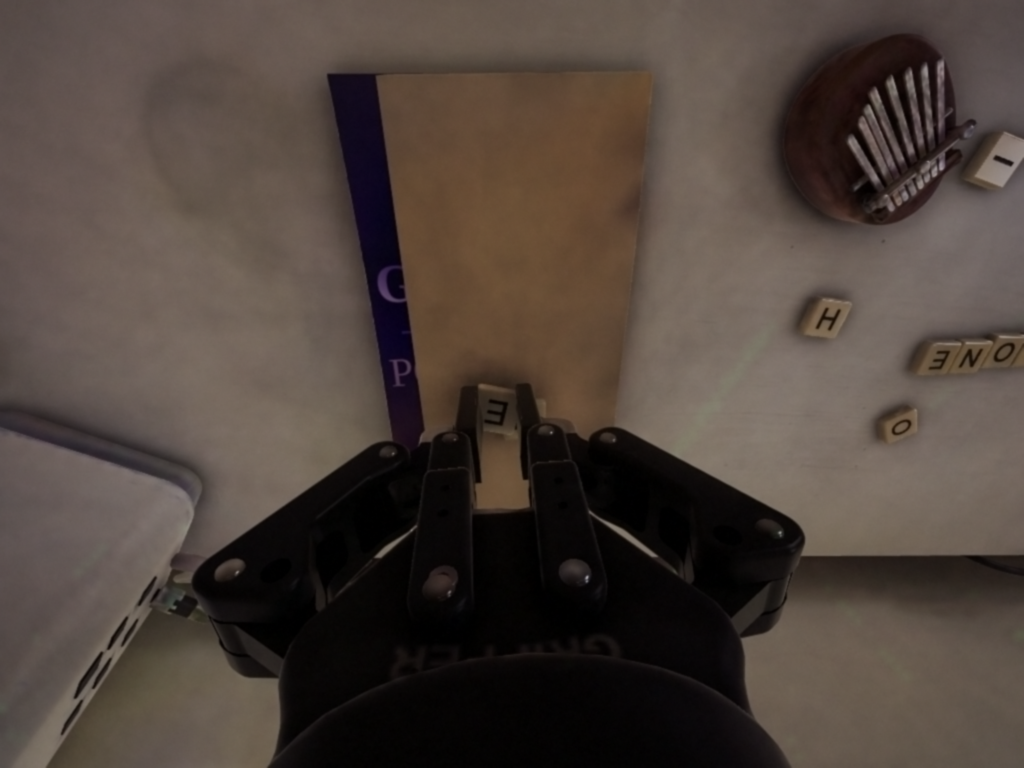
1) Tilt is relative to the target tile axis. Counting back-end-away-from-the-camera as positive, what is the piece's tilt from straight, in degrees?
-5.6 degrees

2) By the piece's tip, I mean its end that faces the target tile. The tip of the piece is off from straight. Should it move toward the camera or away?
toward

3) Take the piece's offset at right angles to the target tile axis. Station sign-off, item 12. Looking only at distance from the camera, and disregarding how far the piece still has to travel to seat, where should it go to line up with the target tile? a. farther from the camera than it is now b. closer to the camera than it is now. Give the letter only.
a

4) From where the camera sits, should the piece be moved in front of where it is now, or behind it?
behind

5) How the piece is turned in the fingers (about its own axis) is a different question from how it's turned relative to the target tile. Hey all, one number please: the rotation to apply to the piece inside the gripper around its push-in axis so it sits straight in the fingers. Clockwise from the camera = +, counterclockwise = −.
-15.7°

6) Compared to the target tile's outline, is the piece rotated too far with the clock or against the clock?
with

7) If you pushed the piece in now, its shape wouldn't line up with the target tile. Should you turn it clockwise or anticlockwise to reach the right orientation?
Turn it anticlockwise.

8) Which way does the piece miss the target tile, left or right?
left
